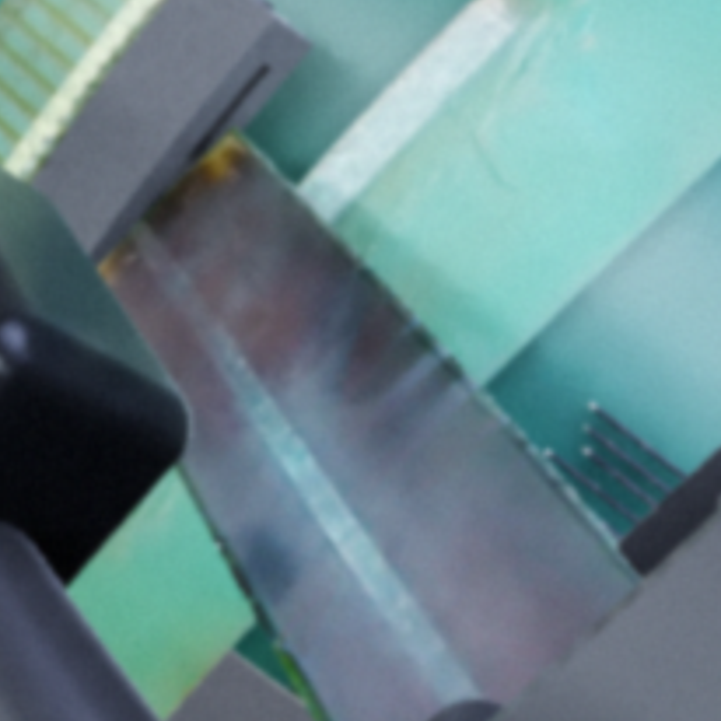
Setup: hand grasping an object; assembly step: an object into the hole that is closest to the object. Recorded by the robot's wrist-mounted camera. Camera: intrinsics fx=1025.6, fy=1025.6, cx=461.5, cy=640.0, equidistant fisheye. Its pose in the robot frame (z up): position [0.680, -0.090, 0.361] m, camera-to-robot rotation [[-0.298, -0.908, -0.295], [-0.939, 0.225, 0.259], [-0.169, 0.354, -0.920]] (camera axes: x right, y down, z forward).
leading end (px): [157, 208]
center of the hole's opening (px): [195, 154]
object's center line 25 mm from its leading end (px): [181, 242]
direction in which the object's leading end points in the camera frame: [-0.50, -0.71, 0.49]
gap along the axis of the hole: 0.7 mm
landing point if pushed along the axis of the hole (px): [156, 206]
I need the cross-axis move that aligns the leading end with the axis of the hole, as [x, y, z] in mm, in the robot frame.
[10.7, -17.8, 0.2]
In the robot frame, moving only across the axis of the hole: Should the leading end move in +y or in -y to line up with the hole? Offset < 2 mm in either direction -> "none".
-y
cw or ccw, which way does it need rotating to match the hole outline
ccw
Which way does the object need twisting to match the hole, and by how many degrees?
Counterclockwise, 10°
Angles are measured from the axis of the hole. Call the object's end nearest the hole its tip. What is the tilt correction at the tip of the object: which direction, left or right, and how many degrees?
Left, 2°
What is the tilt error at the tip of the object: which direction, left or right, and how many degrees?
Right, 2°
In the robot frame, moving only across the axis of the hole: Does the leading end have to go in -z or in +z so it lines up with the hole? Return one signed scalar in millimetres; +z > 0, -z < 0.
0.2
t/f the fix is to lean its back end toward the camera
false
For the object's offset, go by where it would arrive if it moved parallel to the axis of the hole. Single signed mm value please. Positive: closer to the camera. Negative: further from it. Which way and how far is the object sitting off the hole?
-6.4
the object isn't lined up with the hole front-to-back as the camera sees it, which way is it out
back, away from the camera
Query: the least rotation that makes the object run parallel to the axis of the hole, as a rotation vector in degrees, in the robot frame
[8, -15, -2]
